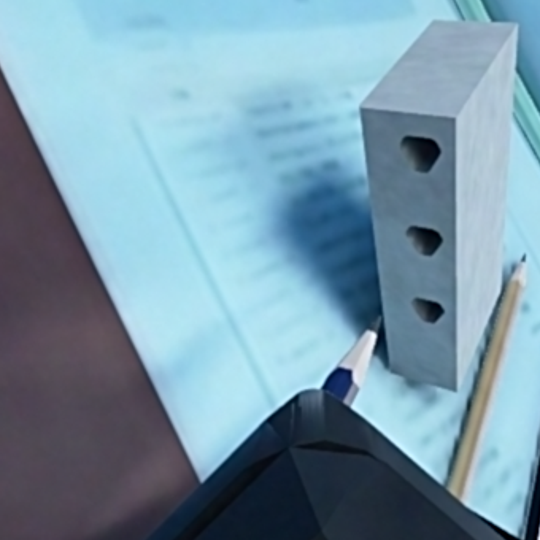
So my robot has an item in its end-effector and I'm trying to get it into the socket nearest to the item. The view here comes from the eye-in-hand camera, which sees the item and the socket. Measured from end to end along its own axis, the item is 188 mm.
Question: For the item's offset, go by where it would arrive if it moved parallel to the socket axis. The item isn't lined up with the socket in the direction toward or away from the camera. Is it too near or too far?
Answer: Too near
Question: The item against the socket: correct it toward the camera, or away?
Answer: away
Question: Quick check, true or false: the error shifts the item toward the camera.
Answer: True
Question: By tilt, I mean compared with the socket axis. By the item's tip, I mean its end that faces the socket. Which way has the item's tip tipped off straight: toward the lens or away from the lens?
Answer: Away from the lens, by 3.5°.
